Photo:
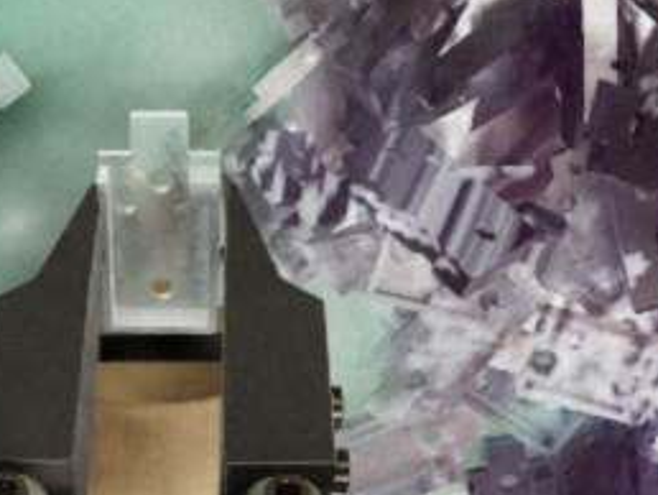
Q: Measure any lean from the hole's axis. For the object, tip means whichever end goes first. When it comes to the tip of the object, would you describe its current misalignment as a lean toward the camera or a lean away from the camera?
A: Away
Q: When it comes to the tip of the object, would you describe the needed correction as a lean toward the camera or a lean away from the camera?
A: Toward
